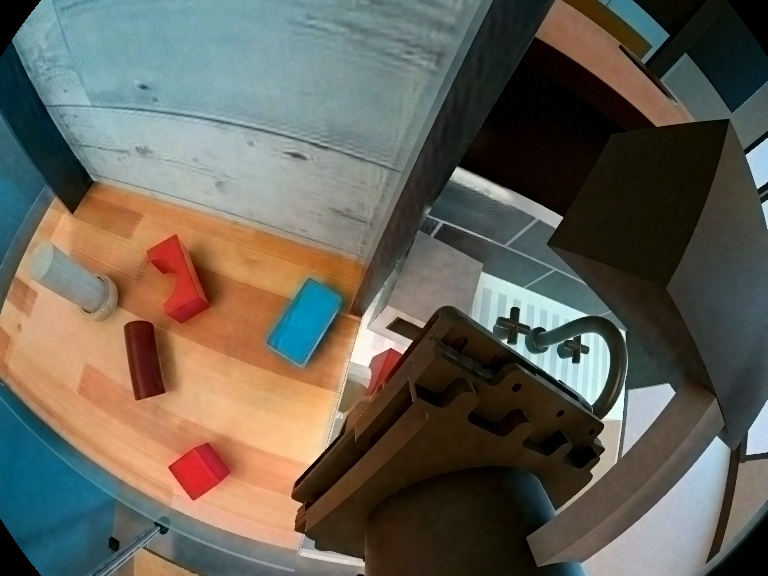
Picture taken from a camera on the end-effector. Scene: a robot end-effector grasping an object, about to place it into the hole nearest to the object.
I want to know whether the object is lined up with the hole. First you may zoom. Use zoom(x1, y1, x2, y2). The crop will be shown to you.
zoom(330, 280, 460, 410)
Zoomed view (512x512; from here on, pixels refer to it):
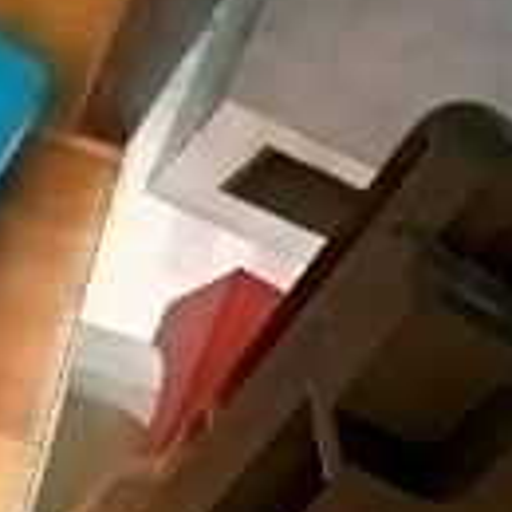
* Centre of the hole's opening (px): [330, 210]
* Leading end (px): [275, 324]
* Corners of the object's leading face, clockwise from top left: [167, 299], [240, 263], [392, 349], [305, 375]
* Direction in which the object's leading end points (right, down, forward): [0.36, -0.76, 0.54]
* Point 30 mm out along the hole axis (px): [269, 369]
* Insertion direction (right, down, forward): [0.37, -0.84, 0.40]
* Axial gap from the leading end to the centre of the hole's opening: 22.3 mm
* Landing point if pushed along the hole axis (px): [321, 207]
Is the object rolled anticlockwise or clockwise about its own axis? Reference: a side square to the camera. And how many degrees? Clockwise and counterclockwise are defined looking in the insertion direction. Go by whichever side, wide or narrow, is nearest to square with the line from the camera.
22° clockwise
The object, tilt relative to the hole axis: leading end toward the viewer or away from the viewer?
Away
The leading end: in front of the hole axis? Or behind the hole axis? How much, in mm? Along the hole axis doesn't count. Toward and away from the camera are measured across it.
Unclear from this view: probably between 5.0 mm in front and 5.0 mm behind. A closer look or another angle would help.
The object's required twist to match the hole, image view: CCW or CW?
CCW
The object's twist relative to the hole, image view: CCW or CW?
CW
